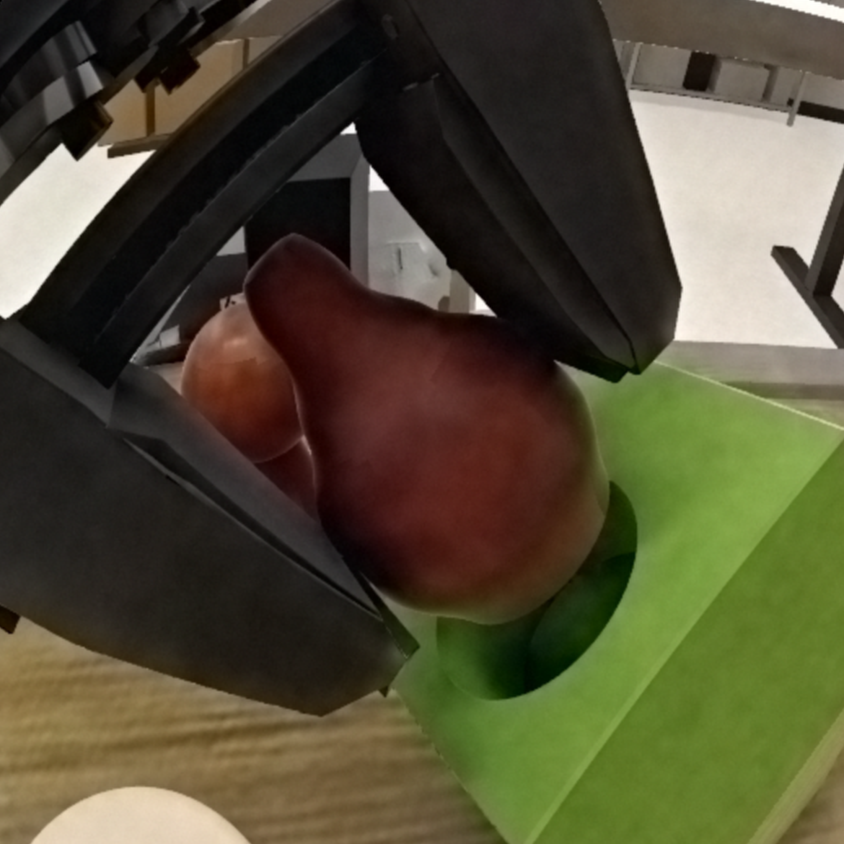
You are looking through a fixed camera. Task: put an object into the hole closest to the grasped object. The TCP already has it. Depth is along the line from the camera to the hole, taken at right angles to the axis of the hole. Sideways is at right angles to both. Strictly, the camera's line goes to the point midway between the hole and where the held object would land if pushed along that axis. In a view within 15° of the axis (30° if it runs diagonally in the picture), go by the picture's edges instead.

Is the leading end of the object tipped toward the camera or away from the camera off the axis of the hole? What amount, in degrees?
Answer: Toward, 0.9°
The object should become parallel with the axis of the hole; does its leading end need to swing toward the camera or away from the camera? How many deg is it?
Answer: Away, 0.9°
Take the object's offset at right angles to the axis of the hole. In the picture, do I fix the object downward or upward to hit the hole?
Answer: Fix it downward in the picture.
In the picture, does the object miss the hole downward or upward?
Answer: It misses upward in the picture.
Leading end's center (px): x=524, y=531
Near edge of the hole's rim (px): x=595, y=640
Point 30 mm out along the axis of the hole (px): x=367, y=426
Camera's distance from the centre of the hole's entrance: 9.7 cm
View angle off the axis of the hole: 51.9°
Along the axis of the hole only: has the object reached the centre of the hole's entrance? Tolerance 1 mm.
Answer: No
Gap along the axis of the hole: 5 mm
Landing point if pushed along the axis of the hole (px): x=549, y=555
